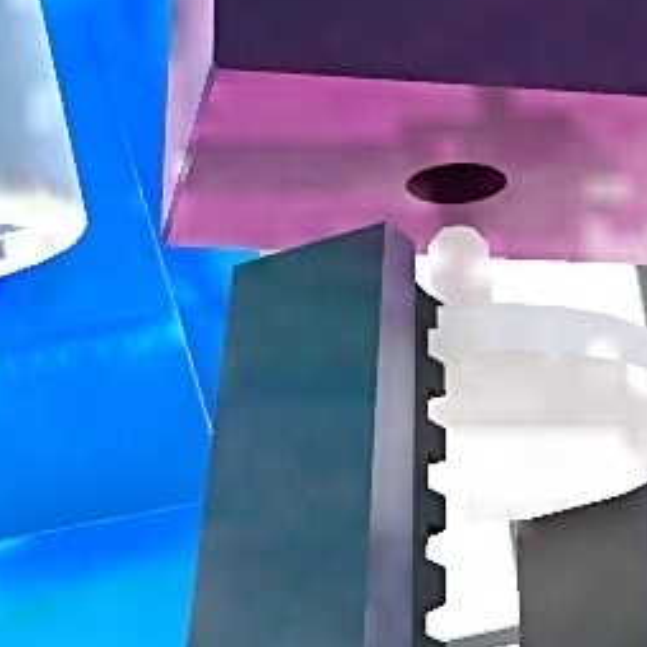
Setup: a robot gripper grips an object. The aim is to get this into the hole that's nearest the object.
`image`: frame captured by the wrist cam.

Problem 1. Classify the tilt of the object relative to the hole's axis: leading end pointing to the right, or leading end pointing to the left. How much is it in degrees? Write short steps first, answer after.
Leading end at (457, 235)
10 mm back along its center line: (467, 360)
If it were straight, that would be at (466, 365)
The difference has a component of 1.2 px to the right
At about 13.49 px/mm, that's 1.2 / 13.49 = 0.1 mm
Its back end leans asin(0.1 / 10) = 1° that way, so its leading end points to the left
So: 1° left
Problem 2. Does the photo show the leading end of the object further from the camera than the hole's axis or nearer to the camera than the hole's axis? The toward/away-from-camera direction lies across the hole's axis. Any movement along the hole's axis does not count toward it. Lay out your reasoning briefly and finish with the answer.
Leading end at (457, 235), hole at (456, 184)
Gap along the axis ≈ 0.9 mm
Pushed straight in, it lands at (456, 223)
Its miss has a component of 39.8 px further from the camera
Scale that way ≈ 5.11 px/mm
Offset = 39.8 / 5.11 = 7.8 mm
So: further
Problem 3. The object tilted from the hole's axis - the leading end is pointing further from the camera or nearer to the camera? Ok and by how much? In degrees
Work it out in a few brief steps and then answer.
If it were straight, the object would be seen about 69° from end-on
It's seen about 63° from end-on
Its back end leans 69 - 63 = 6° nearer to the camera, so its leading end points further from the camera
So: 6° further
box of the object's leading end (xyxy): [427, 221, 486, 249]
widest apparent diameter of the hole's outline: 101 px
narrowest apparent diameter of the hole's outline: 41 px
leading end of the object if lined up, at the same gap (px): (457, 195)
